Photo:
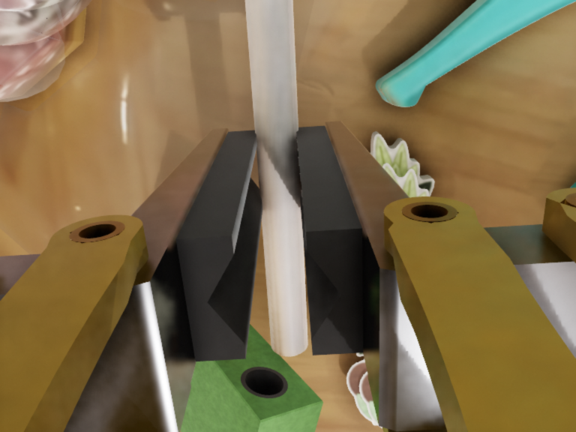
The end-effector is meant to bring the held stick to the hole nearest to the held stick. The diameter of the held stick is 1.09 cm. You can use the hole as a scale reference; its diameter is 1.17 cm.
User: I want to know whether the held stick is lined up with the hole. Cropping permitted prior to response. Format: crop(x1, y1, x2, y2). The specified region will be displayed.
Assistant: crop(170, 190, 400, 420)
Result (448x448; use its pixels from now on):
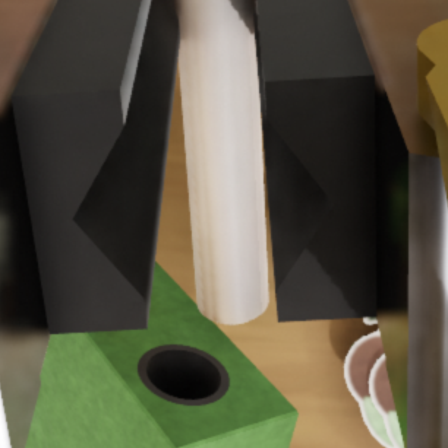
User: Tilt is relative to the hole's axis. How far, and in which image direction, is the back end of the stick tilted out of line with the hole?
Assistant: 14° to the left
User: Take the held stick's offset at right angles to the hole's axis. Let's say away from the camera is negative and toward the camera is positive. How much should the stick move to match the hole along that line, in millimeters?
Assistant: +4 mm
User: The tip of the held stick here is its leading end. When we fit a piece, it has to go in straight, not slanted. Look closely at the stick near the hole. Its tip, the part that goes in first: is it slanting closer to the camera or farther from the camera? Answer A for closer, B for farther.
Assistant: B
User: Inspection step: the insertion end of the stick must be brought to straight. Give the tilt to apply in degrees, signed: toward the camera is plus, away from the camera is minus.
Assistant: 5°
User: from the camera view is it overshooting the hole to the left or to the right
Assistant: to the right
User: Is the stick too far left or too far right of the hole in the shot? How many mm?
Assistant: Right, 5 mm
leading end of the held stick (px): (233, 305)
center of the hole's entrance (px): (183, 373)
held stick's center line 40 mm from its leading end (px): (218, 64)
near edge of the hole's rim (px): (177, 397)
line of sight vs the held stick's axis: 54°
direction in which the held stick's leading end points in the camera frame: [0.05, 0.93, 0.36]
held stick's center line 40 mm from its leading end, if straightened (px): (292, 65)
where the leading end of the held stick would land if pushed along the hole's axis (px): (217, 367)
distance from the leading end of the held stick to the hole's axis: 6 mm
